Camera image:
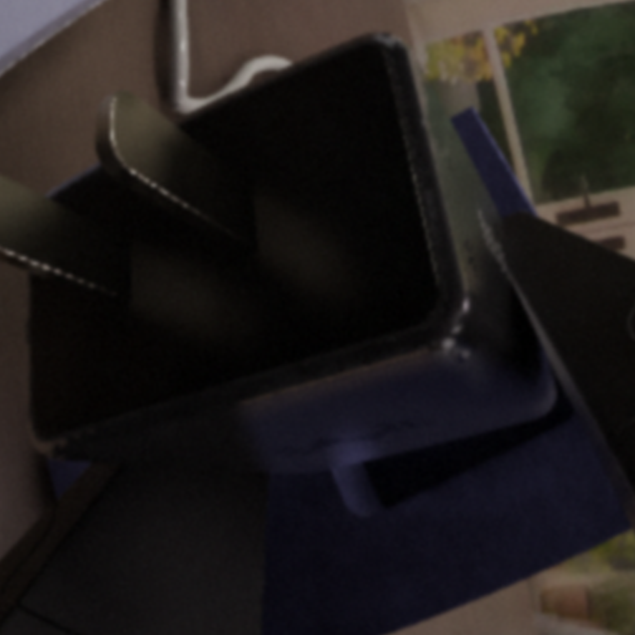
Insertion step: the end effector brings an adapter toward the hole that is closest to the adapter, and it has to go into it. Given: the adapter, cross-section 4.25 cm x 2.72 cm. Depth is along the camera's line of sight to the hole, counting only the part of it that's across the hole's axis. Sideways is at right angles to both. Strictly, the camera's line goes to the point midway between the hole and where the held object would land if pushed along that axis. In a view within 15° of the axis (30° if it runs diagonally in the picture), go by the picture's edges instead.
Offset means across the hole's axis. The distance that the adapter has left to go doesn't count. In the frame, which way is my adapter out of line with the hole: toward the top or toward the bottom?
top

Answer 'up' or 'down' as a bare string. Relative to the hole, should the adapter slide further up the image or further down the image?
down

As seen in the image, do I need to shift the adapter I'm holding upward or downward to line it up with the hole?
downward

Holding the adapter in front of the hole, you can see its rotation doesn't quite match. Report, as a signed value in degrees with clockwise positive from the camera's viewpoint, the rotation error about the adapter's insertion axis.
+12.2 degrees

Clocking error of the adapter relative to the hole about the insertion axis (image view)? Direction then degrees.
CW 12.2 deg

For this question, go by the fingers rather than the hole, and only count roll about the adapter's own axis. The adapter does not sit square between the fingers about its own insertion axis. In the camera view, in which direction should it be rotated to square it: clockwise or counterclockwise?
Counterclockwise

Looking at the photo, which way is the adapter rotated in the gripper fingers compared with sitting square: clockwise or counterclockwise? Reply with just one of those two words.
clockwise

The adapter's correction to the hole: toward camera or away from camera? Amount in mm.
Toward camera, 2 mm.
